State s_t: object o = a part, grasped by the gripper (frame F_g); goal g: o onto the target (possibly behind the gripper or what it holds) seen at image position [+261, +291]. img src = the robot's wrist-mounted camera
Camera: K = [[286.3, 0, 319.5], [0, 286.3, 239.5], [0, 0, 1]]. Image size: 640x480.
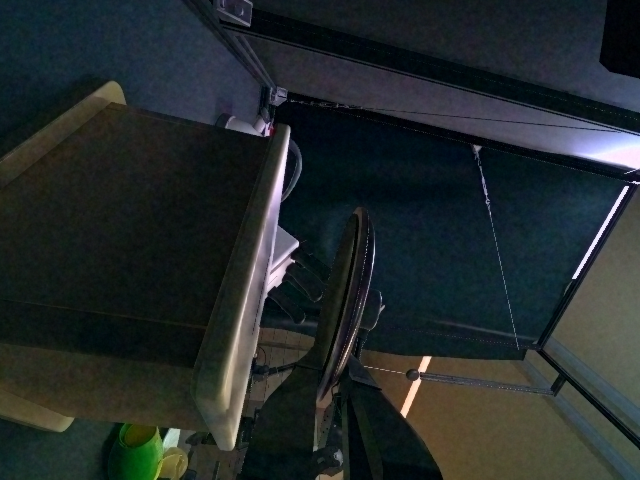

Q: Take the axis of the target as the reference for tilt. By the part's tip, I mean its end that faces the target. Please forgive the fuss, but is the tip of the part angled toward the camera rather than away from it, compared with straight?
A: No

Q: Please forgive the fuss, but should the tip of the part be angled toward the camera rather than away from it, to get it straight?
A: Yes

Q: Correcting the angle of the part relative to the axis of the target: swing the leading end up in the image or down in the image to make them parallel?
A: down

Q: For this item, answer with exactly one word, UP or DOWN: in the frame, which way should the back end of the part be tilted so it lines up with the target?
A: UP
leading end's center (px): (330, 296)
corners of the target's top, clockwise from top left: (291, 120), (272, 264), (233, 452), (222, 393)
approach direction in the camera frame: [-0.98, -0.17, -0.12]
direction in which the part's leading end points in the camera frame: [-0.97, -0.26, -0.01]
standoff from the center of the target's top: 44 mm
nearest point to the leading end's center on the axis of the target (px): (330, 301)
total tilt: 7.6°
